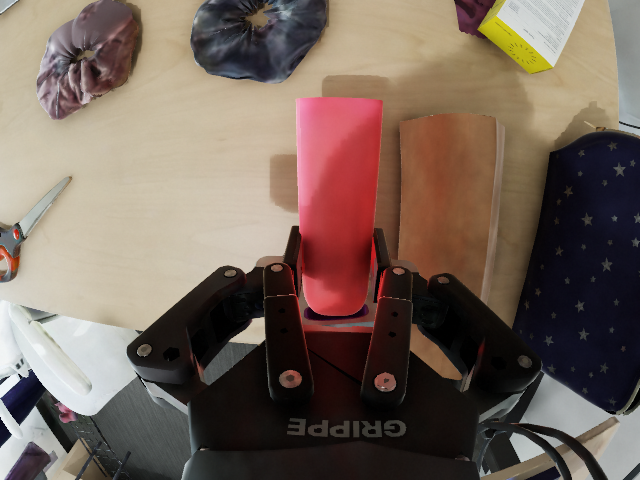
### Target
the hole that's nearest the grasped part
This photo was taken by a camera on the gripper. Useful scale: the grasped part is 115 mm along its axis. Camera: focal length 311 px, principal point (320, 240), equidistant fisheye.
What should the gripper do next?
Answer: Tilt the grasped part's tail end 5° to the left and 3° away from the viewer, pivoting on its leading end. Shift the grasped part 6.5 mm away from the viewer. Then guide it straight in.
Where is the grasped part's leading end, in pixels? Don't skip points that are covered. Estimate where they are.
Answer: (335, 311)
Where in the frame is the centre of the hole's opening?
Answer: (336, 311)
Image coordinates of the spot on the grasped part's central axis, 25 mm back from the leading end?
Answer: (337, 272)
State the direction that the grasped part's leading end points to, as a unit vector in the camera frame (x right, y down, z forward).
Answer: [-0.01, 0.94, 0.34]
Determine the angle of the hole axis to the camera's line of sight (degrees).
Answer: 60°
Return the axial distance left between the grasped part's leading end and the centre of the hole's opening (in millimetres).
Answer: 3.6 mm
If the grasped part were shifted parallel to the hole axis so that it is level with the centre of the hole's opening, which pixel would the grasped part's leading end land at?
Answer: (336, 316)
